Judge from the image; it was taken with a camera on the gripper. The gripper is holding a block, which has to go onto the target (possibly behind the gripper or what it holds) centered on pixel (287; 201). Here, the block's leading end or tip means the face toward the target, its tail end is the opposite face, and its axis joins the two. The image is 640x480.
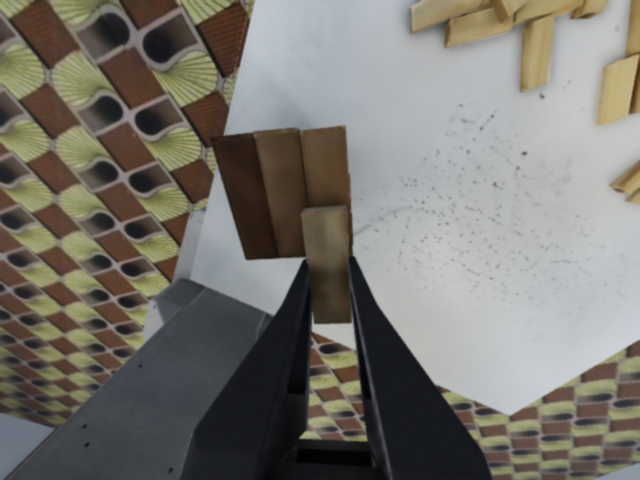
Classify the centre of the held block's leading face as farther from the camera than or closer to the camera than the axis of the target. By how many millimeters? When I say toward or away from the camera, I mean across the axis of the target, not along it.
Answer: farther, 26.0 mm
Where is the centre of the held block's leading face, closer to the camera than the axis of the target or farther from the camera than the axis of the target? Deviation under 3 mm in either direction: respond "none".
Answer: farther
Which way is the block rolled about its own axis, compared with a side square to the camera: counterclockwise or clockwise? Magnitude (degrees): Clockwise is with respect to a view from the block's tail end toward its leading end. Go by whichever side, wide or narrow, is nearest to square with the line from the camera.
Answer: counterclockwise, 7°
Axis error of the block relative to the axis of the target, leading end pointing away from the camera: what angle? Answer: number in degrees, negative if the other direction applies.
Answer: +4
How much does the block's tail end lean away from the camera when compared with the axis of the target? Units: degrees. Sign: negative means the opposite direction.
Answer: -4
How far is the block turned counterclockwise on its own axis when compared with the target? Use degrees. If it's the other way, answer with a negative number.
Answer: -1
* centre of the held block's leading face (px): (329, 263)
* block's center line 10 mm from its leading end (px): (329, 271)
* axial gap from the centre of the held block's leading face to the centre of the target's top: 5.4 mm
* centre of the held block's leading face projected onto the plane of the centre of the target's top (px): (329, 258)
